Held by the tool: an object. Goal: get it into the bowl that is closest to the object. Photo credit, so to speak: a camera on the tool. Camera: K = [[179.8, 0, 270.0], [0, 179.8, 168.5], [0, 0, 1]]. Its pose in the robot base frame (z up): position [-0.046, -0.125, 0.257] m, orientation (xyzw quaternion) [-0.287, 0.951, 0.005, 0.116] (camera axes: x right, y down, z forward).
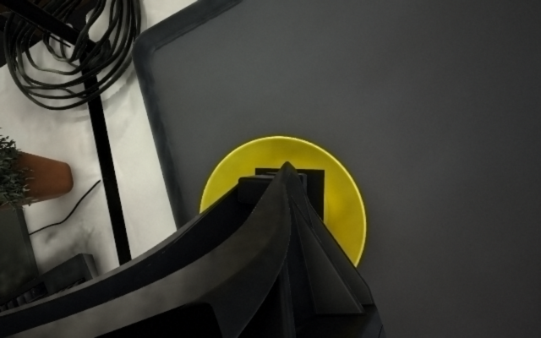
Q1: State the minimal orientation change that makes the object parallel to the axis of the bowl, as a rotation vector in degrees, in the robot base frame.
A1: [11, -7, 0]
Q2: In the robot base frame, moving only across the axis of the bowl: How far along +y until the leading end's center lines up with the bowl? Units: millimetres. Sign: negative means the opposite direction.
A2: 23.3
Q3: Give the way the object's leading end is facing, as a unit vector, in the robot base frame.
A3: [-0.12, -0.19, -0.98]
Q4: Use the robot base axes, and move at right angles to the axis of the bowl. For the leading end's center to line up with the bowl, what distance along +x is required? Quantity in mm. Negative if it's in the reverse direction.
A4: 6.5
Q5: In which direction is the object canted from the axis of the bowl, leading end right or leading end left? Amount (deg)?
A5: 11.6 deg right
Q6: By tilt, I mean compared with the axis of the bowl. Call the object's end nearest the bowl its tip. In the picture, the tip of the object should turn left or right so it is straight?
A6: left
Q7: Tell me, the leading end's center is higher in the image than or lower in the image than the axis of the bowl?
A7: higher
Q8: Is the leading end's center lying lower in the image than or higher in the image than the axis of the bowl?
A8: higher
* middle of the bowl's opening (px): [274, 219]
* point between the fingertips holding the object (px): [267, 174]
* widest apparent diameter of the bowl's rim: 171 px
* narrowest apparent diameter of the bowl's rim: 160 px
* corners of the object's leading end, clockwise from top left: [256, 167], [324, 169], [322, 260], [255, 244]
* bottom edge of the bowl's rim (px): [274, 305]
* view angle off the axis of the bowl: 16.9 deg
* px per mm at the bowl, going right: 0.9
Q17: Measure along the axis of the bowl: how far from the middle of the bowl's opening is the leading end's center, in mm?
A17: Can't tell exactly at this size: roughly 30 to 51 mm. A closer look would settle it.
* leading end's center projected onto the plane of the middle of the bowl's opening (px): [291, 204]
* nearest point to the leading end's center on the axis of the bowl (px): [265, 228]
